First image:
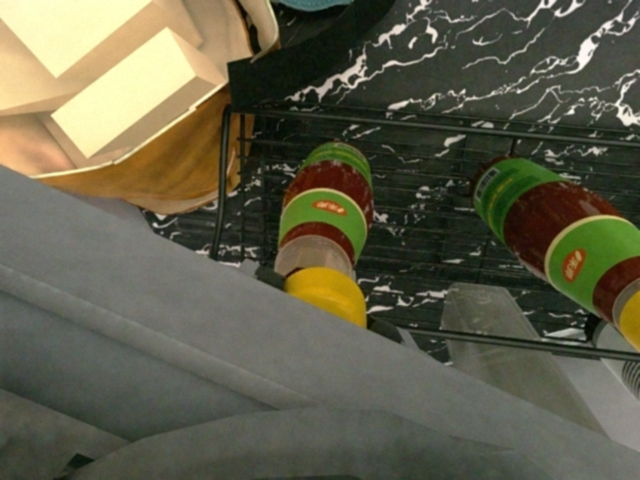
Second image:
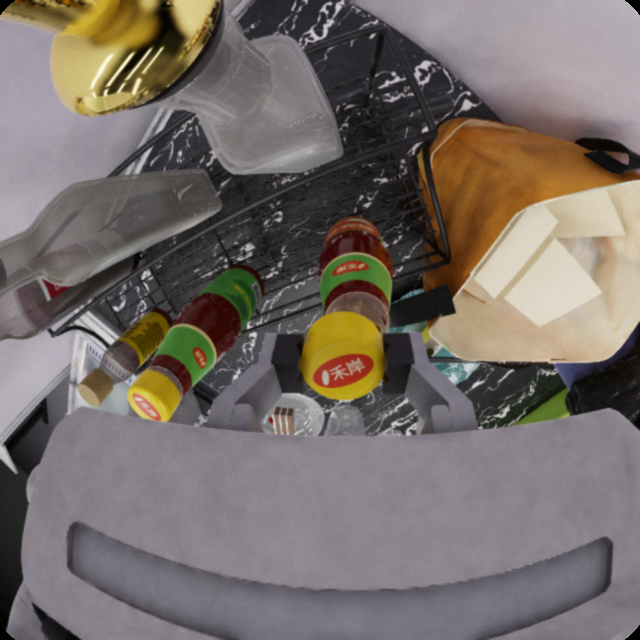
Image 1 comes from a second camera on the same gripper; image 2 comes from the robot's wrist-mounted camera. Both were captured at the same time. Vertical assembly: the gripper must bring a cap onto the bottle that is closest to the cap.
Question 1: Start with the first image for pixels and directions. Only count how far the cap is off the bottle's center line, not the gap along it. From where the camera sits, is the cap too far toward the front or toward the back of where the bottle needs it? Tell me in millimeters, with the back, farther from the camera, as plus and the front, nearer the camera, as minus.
+1.9 mm
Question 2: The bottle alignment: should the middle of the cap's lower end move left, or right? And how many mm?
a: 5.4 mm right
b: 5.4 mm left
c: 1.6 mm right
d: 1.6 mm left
b
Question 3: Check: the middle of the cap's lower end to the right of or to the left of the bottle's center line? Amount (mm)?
5.4 mm right
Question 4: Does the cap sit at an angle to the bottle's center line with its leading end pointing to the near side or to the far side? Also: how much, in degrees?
1 degree to the far side
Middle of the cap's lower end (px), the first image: (320, 307)
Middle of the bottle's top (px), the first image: (307, 295)
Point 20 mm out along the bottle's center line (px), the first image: (298, 329)
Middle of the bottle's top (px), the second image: (357, 343)
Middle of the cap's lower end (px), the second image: (343, 345)
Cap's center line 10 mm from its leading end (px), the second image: (343, 360)
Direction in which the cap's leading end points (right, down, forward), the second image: [0.08, -0.47, 0.88]
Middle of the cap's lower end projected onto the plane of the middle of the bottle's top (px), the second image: (343, 342)
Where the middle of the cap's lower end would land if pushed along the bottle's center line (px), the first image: (321, 303)
